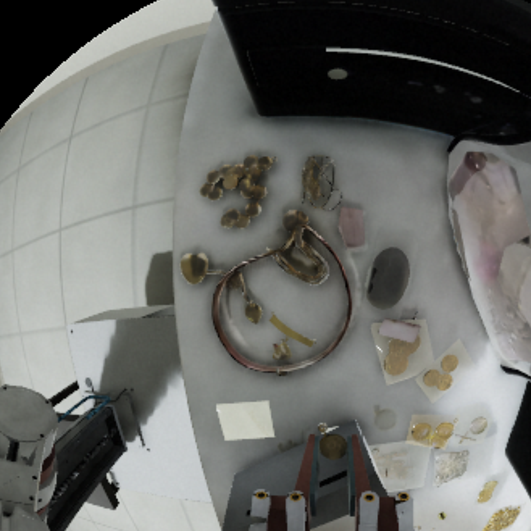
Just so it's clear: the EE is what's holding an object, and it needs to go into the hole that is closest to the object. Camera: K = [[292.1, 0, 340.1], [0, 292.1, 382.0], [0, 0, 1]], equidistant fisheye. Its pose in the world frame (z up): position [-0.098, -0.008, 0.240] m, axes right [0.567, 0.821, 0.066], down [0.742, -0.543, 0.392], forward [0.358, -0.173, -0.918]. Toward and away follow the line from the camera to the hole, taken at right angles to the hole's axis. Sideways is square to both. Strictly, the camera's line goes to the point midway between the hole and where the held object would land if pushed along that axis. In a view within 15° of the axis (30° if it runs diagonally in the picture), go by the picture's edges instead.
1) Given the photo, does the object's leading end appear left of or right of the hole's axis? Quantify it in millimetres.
Right, 11.0 mm
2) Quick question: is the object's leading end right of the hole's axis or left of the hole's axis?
Right
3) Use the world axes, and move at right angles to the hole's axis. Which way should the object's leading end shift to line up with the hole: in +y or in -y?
-y
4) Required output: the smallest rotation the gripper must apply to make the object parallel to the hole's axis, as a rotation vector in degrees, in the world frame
[1, 7, 0]
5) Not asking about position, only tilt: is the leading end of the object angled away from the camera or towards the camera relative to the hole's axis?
Towards
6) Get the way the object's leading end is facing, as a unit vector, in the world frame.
[0.98, -0.18, 0.13]
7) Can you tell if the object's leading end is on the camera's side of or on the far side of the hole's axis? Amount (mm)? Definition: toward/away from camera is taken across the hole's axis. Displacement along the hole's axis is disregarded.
Far side, 1.6 mm
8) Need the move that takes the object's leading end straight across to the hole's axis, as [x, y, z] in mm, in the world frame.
[-1.8, -9.9, 4.7]
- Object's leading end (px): [339, 458]
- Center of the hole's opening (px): [334, 478]
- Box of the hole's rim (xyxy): [318, 468, 351, 488]
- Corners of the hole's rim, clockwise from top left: [318, 482], [349, 468], [351, 474], [319, 488]
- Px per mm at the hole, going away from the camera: 0.8
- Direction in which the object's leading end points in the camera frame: [0.42, 0.87, 0.26]
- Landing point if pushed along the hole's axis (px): [346, 469]
